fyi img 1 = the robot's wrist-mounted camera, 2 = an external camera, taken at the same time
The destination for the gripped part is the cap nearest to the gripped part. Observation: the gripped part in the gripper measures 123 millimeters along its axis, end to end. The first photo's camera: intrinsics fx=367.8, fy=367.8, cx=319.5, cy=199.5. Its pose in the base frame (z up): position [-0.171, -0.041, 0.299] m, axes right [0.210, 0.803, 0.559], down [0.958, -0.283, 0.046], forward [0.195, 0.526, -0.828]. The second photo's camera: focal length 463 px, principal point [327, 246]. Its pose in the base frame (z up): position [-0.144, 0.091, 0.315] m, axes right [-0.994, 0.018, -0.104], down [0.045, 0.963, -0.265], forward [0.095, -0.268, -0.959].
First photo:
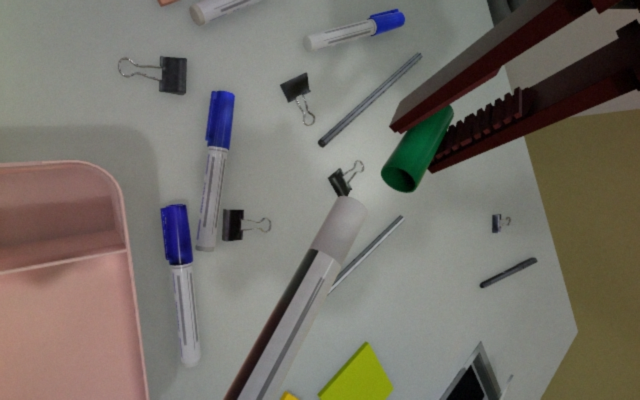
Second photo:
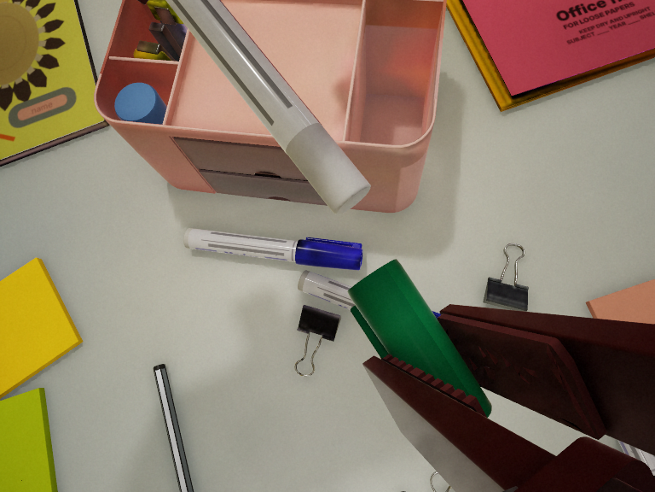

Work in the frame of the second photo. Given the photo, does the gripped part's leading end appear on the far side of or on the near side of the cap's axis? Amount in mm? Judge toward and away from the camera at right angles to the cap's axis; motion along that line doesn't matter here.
7 mm to the far side
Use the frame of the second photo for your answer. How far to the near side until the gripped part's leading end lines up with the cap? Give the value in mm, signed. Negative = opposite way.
+7
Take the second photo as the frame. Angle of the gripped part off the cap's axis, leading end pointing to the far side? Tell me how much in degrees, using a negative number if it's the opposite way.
+1
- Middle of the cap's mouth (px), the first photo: [398, 179]
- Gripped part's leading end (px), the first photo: [352, 205]
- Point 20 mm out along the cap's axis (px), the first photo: [376, 217]
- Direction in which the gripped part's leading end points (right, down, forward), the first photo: [0.46, -0.79, 0.40]
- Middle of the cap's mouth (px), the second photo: [371, 275]
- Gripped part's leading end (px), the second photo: [353, 201]
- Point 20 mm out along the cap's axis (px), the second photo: [331, 215]
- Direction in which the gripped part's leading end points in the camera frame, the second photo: [0.60, 0.78, -0.17]
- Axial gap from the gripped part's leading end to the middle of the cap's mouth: 21 mm
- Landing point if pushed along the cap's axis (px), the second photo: [395, 262]
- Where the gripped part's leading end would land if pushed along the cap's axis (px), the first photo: [377, 166]
